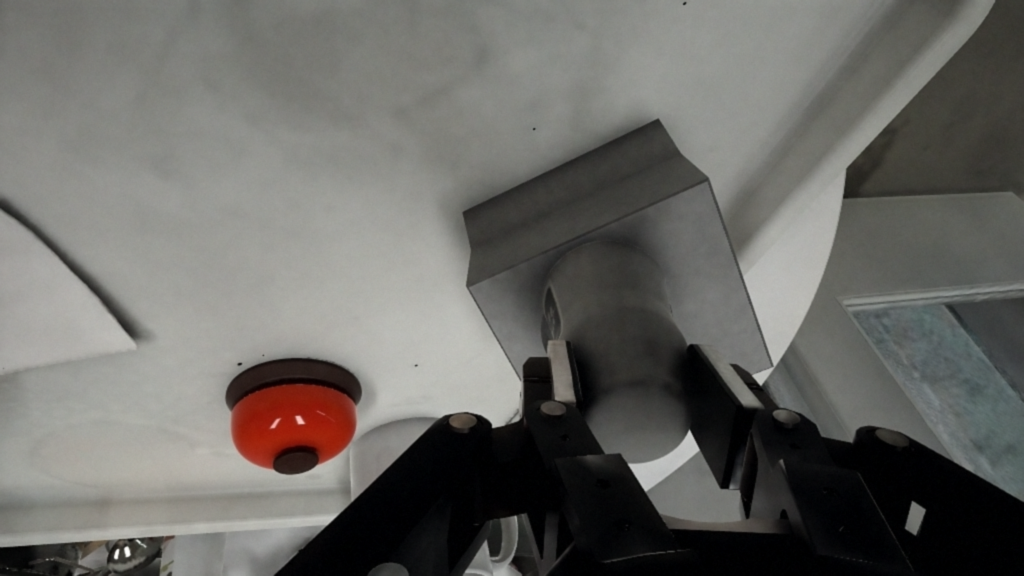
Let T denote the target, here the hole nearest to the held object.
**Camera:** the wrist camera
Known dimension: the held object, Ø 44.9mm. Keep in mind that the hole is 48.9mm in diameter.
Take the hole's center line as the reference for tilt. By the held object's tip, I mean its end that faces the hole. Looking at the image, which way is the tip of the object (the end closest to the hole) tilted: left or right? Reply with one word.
right
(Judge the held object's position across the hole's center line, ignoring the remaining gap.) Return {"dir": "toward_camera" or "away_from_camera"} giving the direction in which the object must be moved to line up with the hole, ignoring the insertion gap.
{"dir": "away_from_camera"}
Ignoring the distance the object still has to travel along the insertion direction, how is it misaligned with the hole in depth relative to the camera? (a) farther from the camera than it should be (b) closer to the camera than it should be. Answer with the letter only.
b
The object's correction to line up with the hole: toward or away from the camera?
Away
